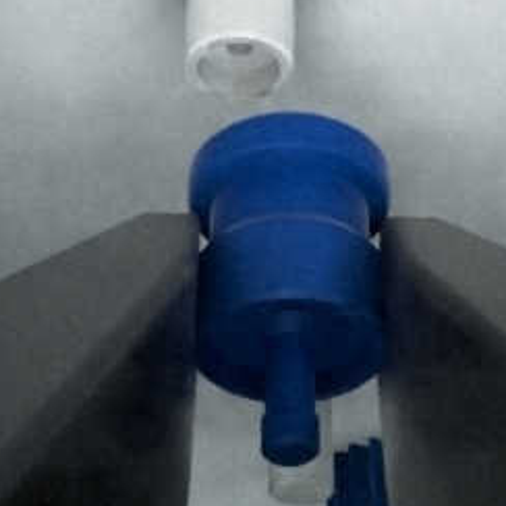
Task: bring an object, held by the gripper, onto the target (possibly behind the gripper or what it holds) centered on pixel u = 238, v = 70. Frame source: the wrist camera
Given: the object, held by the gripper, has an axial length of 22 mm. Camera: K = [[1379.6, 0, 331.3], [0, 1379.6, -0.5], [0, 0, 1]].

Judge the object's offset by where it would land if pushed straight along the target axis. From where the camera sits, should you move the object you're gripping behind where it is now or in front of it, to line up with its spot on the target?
In front

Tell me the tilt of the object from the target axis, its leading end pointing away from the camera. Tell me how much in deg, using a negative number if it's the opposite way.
5

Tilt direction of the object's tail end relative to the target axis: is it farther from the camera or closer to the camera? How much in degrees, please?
5° closer
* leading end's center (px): (289, 174)
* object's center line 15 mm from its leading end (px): (290, 353)
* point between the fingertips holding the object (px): (307, 262)
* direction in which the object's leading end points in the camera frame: [-0.02, -0.69, 0.72]
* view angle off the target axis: 52°
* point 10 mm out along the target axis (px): (235, 181)
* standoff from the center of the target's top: 7.7 mm
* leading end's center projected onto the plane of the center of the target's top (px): (289, 90)
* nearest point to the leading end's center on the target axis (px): (236, 154)
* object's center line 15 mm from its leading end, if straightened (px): (290, 364)
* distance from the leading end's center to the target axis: 4.5 mm
